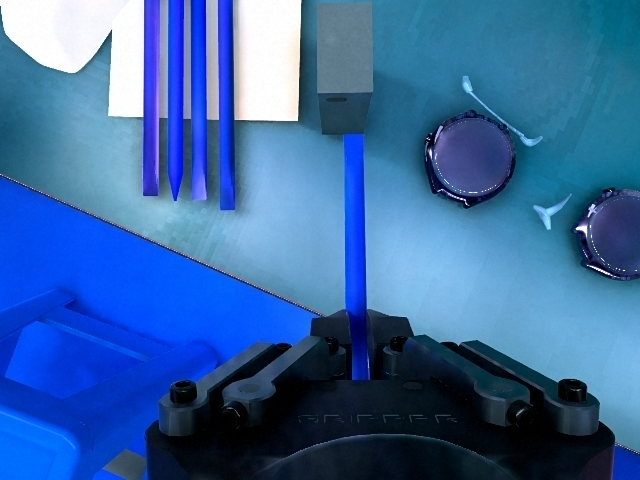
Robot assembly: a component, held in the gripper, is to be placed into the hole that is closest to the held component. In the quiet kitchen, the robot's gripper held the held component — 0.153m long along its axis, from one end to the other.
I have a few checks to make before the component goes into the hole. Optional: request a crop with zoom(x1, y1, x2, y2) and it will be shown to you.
zoom(290, 60, 420, 190)
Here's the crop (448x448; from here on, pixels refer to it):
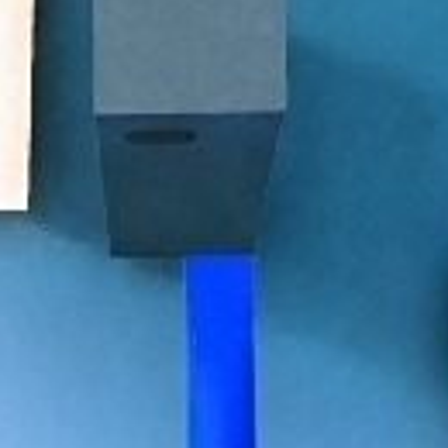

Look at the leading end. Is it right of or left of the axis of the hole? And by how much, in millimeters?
right, 7.1 mm

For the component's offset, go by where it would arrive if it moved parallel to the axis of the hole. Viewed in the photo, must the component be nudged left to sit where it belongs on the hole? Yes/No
Yes

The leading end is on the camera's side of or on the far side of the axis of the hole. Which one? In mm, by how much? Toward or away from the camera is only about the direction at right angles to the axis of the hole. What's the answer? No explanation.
camera's side, 3.2 mm

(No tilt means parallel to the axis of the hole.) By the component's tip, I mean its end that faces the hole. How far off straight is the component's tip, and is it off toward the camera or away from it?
13°, away from the camera

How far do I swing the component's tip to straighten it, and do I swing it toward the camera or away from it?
13°, toward the camera
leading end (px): (219, 256)
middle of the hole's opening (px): (160, 136)
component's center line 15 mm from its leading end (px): (220, 370)
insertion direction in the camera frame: [-0.01, -1.00, 0.04]
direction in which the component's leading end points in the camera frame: [0.00, -0.96, 0.27]
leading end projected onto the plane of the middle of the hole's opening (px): (217, 128)
